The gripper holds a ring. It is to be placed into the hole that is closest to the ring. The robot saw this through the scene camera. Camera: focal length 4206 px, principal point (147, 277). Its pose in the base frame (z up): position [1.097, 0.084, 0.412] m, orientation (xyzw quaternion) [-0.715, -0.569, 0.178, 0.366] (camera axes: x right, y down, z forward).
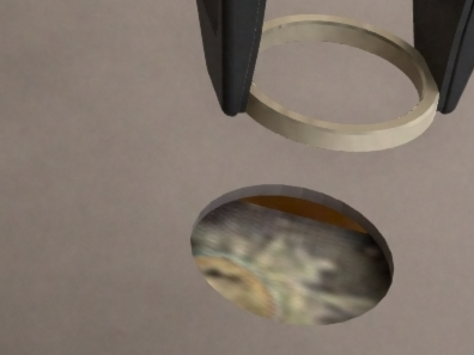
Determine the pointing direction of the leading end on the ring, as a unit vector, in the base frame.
[0.11, -0.01, -0.99]

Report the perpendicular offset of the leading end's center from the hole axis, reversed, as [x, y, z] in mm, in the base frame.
[2.6, -1.1, 0.0]

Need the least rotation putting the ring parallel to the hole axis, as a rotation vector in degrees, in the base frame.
[1, 6, 0]

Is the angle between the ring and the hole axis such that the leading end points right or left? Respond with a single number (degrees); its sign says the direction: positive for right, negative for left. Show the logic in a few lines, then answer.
Leading end at (331, 91)
10 mm back along its center line: (343, 33)
If it were straight, that would be at (345, 38)
The difference has a component of 2.8 px left
At about 7.05 px/mm, that's 2.8 / 7.05 = 0.4 mm
Its top leans asin(0.4 / 10) = 2° that way, so its leading end points right
Answer: 2

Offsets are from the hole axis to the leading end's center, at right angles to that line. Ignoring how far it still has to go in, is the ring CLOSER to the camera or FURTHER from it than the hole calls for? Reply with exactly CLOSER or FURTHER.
FURTHER

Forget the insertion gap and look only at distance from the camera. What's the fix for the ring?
Move it toward the camera.

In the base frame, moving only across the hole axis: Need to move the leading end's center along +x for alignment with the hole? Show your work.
Move right ≈ 0.3 mm, along [0.47, 0.88, 0.00]
Move farther from the camera ≈ -2.8 mm, along [-0.88, 0.47, 0.00]
x: 0.3 × 0.47 + -2.8 × -0.88 = 2.6 mm
Answer: yes

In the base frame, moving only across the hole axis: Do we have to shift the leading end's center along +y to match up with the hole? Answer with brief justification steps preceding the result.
Move right ≈ 0.3 mm, along [0.47, 0.88, 0.00]
Move farther from the camera ≈ -2.8 mm, along [-0.88, 0.47, 0.00]
y: 0.3 × 0.88 + -2.8 × 0.47 = -1.1 mm
Answer: no

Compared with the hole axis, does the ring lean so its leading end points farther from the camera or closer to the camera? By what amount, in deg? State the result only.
6° closer

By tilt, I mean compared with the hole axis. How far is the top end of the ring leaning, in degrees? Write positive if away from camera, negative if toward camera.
+6°

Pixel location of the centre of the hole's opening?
(292, 253)

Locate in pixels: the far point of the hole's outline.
(309, 188)

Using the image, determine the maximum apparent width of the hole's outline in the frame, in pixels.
207

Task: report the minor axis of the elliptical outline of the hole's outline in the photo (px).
134

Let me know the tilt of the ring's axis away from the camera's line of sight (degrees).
57

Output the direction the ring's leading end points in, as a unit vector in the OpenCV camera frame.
[-0.14, 0.80, 0.59]

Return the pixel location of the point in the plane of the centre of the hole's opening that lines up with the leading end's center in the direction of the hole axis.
(293, 241)
